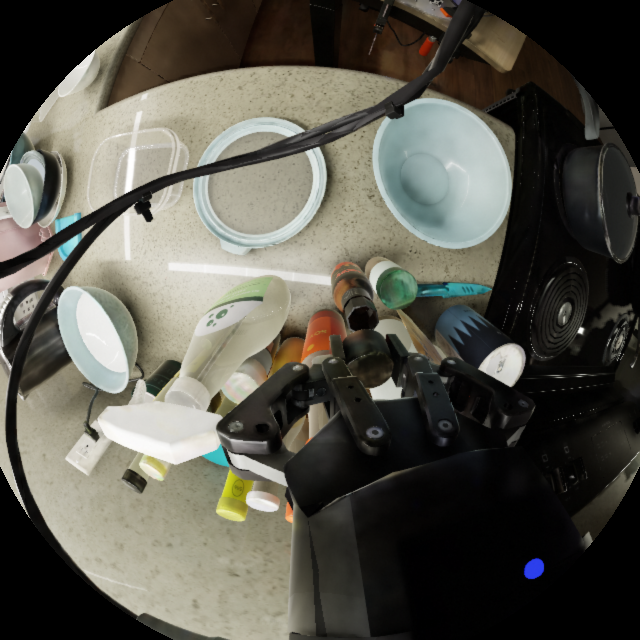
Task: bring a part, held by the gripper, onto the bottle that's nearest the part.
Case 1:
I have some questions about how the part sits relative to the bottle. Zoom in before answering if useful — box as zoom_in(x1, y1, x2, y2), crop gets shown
zoom_in(310, 290, 410, 390)
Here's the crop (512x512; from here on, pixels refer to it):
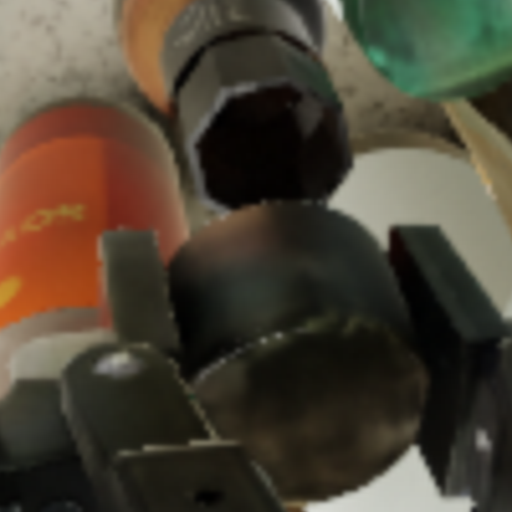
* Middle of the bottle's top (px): (270, 154)
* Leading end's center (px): (273, 298)
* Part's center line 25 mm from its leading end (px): (302, 426)
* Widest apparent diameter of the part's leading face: 241 px
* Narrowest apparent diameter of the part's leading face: 183 px
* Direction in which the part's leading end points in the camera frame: [-0.01, -0.54, 0.84]
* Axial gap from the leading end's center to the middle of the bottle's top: 35.9 mm
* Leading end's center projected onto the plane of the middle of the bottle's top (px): (243, 189)
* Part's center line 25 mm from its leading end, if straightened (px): (300, 401)
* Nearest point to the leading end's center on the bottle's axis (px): (306, 258)
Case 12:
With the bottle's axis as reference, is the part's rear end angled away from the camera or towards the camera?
Away
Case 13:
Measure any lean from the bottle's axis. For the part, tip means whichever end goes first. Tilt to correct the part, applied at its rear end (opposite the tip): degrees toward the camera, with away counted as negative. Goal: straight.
9°
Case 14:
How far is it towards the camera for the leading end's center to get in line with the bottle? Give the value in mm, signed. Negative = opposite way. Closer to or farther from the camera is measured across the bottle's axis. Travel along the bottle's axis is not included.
4.6
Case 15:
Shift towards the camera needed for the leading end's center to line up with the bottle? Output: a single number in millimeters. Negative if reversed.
4.6
